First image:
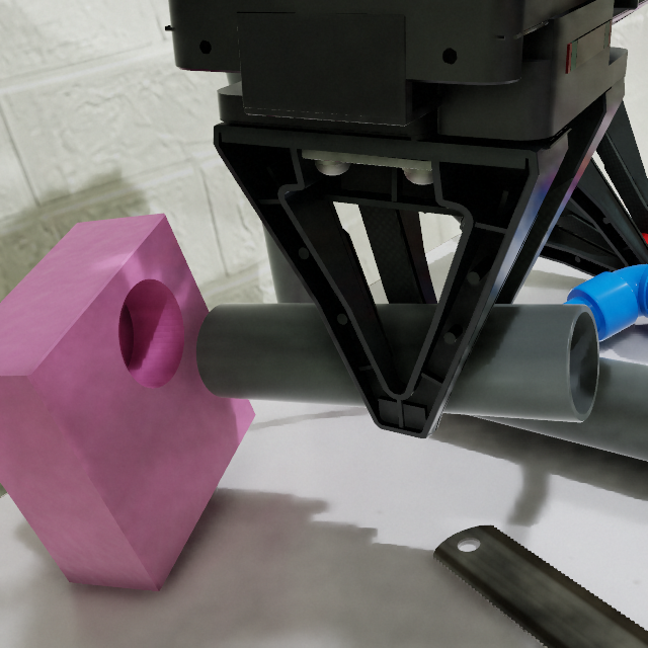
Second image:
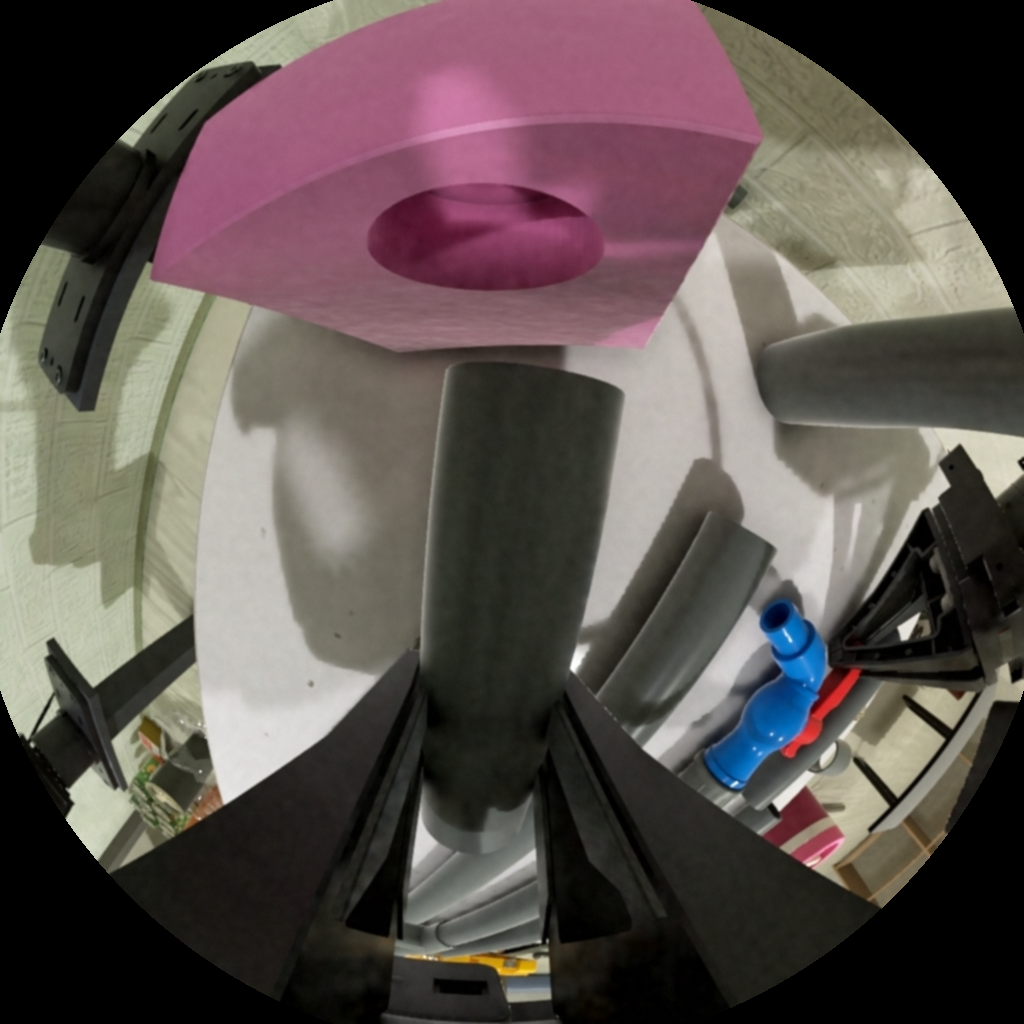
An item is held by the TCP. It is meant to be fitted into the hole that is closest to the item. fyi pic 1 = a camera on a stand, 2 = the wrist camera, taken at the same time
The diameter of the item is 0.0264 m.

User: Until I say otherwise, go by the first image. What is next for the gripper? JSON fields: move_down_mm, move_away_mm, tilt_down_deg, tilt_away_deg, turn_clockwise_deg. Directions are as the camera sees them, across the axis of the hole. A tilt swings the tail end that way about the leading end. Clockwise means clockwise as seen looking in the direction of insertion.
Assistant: {"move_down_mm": -5.4, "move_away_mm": -10.8, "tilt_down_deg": -3, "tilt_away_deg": 6, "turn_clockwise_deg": 0}
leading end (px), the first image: [225, 350]
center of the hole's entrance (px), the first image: [153, 333]
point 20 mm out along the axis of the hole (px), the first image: [214, 330]
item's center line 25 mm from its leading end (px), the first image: [300, 353]
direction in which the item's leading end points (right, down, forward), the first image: [-0.86, -0.01, 0.52]
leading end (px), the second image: [536, 381]
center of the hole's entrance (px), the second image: [485, 250]
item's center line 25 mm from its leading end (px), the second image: [512, 544]
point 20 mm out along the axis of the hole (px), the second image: [479, 397]
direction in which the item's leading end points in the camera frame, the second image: [0.14, -0.97, -0.22]
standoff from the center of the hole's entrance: 16.4 mm
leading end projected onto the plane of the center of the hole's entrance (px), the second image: [538, 279]
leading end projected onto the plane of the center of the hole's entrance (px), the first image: [176, 351]
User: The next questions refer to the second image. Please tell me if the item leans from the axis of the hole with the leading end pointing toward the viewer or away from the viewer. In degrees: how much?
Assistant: 0°
